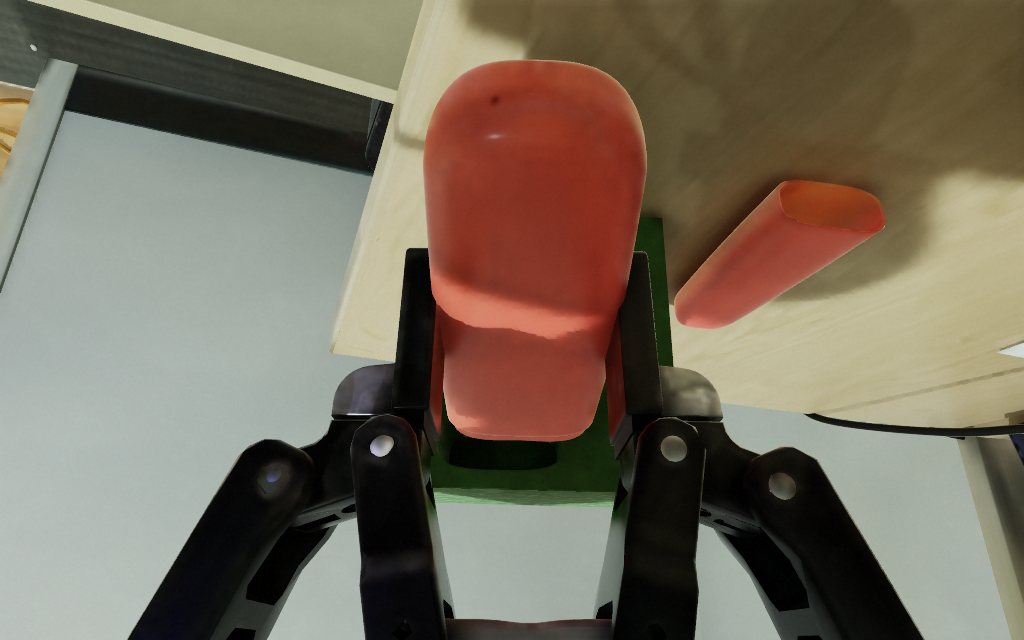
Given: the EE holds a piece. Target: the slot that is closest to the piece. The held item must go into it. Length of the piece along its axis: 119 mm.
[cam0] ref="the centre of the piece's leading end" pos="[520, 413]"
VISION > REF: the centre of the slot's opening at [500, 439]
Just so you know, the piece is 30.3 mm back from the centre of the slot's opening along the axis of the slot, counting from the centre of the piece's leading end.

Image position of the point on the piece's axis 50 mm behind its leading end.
[525, 327]
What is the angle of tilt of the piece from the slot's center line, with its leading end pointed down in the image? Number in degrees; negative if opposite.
+9
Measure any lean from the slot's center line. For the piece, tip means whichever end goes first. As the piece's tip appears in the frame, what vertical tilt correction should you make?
Tip tilted up
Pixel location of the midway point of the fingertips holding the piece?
[526, 270]
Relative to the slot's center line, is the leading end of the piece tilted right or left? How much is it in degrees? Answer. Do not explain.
left, 1°
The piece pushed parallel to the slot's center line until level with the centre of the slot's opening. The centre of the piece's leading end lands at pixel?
[520, 435]
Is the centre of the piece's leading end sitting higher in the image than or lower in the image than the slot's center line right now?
higher
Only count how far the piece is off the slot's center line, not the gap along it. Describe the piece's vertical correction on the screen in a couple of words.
Move it down
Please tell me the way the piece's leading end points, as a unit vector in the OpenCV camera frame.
[-0.01, 0.53, 0.85]
